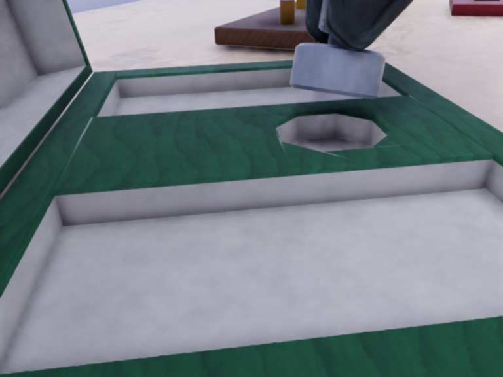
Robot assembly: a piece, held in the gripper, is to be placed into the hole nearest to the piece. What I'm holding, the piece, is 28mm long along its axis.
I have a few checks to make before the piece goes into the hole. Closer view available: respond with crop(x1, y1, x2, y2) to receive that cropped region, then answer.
crop(180, 50, 370, 240)
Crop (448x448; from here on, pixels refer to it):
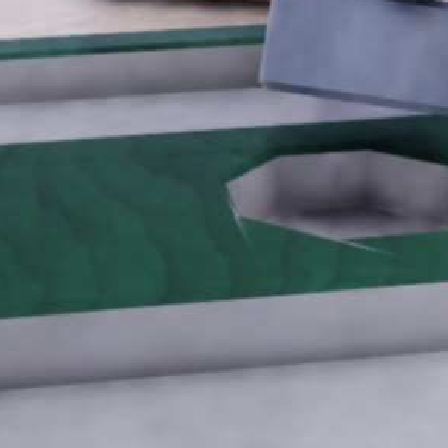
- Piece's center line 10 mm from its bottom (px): (375, 21)
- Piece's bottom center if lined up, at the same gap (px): (356, 130)
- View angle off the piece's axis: 90°
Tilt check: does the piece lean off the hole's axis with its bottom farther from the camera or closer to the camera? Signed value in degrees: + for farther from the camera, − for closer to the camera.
-17
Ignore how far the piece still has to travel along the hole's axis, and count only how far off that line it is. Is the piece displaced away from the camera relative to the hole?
Yes
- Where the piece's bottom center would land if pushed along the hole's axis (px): (357, 154)
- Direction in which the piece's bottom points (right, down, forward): [-0.14, 0.96, 0.22]
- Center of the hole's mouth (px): (353, 184)
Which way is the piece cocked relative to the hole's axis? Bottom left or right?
Left
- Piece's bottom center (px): (360, 103)
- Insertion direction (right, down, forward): [0.03, 0.88, 0.47]
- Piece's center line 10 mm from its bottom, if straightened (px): (364, 22)
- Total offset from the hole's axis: 11.0 mm
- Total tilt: 18°
